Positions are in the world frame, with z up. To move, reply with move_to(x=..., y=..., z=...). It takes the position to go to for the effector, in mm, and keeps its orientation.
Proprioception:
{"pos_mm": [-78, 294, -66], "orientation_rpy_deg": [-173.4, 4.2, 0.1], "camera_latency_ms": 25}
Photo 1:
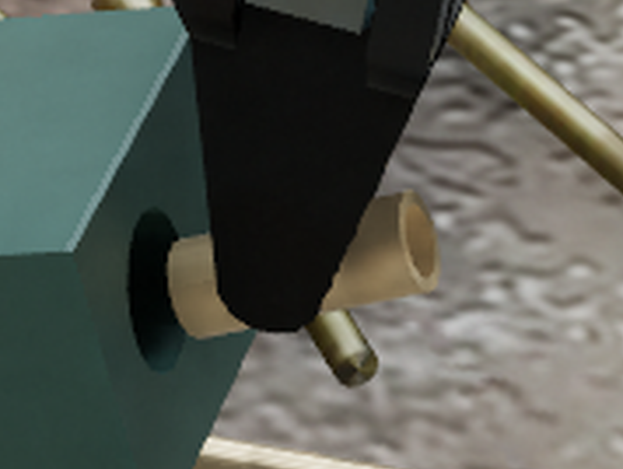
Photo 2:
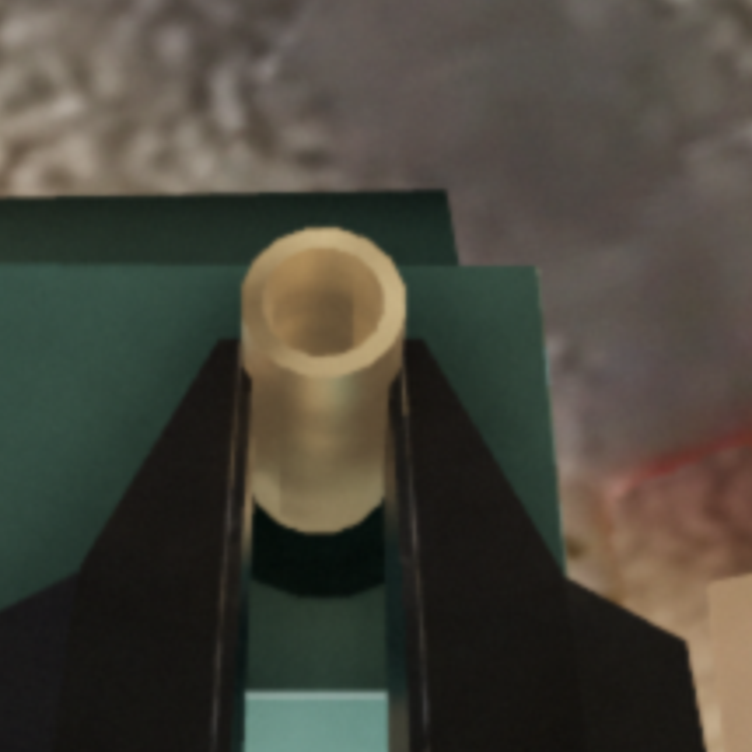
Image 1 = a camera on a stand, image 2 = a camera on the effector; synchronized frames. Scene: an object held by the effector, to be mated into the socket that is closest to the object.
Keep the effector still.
move_to(x=-78, y=294, z=-66)

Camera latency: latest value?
25 ms
